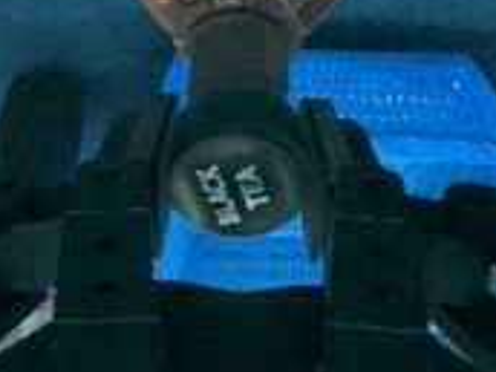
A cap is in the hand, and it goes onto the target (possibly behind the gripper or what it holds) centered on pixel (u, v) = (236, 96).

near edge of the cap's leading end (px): (239,85)
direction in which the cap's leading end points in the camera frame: [0.03, -0.53, 0.85]

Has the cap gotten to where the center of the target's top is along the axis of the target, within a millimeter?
no
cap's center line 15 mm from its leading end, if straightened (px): (237,203)

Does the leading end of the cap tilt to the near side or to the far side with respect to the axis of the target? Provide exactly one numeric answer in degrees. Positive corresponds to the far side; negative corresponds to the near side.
20.8
